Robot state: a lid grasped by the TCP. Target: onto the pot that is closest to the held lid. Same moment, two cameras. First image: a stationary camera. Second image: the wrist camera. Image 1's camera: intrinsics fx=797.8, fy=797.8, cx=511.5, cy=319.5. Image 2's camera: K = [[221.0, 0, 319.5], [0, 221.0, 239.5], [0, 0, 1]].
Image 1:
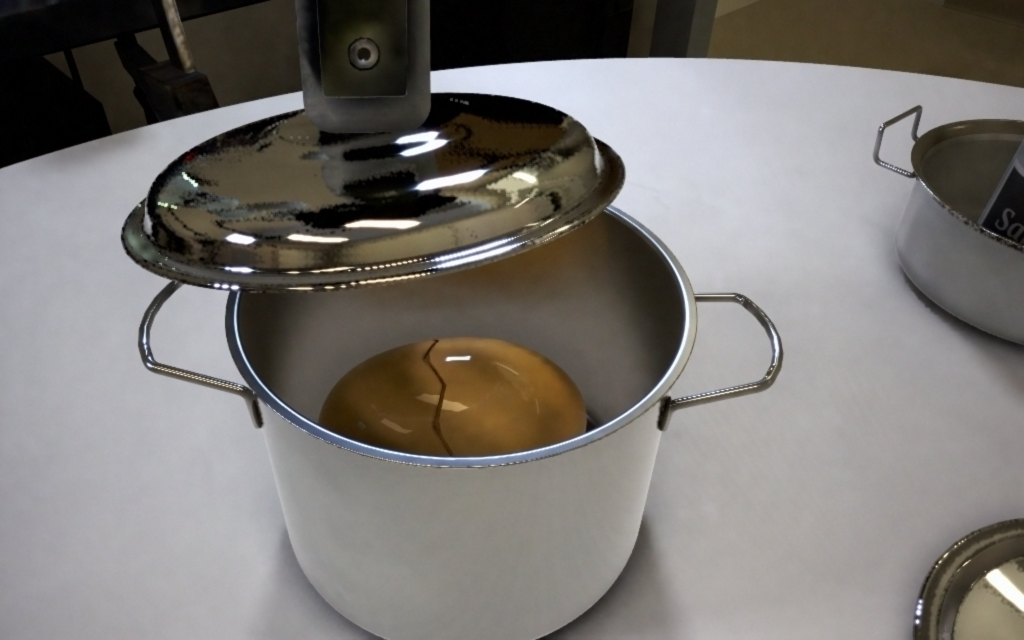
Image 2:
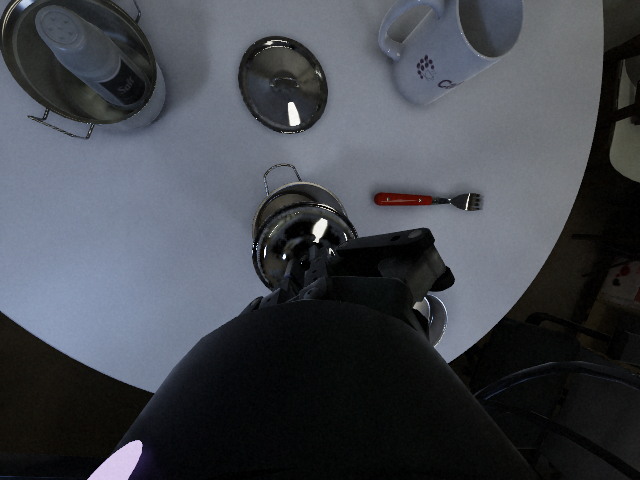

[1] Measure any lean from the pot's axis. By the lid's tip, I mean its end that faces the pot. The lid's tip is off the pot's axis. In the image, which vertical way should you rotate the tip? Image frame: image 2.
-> Down
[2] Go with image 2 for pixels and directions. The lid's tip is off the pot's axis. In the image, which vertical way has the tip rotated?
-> Up
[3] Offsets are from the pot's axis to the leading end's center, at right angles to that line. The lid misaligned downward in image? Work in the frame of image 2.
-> Yes
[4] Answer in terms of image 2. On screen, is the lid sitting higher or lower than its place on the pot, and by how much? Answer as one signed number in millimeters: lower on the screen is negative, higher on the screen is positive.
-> -18.4 mm
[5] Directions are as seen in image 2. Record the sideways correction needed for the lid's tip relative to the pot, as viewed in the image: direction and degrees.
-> Left, 8.3°
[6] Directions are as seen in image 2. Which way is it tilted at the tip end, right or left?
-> right
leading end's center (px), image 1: (380, 184)
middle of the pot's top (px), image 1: (465, 286)
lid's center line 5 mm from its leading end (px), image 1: (376, 159)
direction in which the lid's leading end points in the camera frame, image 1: [0.08, 0.88, 0.47]
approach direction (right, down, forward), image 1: [-0.03, 0.77, 0.64]
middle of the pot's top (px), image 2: (303, 232)
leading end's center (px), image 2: (307, 255)
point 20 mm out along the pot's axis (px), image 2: (308, 234)
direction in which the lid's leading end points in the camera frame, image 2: [-0.12, -0.32, 0.94]
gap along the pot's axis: 19.1 mm
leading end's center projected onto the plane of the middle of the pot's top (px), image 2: (303, 251)
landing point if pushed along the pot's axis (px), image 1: (387, 263)
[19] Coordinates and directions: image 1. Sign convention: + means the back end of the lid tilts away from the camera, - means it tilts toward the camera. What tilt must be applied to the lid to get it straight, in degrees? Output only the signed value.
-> -12.5
